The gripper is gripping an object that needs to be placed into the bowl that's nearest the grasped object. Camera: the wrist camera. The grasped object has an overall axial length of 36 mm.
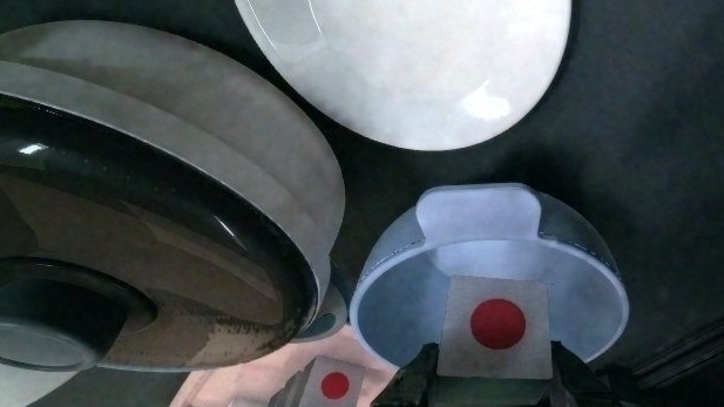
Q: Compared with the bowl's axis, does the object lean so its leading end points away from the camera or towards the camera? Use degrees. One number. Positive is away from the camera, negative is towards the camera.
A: -1.1
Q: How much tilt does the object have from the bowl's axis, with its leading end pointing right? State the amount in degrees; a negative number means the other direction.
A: 1.6
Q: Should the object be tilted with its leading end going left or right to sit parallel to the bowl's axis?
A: Left
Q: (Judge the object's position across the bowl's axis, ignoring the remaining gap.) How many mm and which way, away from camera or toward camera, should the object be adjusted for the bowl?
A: 28 mm away from the camera.
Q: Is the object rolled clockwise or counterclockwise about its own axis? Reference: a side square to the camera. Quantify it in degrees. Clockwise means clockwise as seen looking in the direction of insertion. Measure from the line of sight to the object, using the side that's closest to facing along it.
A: Clockwise, 6.9°
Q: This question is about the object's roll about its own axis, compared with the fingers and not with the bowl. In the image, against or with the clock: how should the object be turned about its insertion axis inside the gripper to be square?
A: against the clock
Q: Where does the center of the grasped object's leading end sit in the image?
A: (496, 294)
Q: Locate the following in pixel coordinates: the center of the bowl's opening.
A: (496, 329)
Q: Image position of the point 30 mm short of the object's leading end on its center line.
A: (494, 372)
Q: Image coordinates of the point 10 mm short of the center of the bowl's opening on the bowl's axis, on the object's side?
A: (496, 351)
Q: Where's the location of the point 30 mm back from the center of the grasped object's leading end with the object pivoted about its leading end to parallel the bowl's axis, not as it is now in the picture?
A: (496, 371)
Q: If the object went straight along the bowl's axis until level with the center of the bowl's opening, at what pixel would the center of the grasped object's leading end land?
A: (496, 291)
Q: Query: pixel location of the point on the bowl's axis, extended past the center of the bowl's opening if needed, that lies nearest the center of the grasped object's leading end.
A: (496, 332)
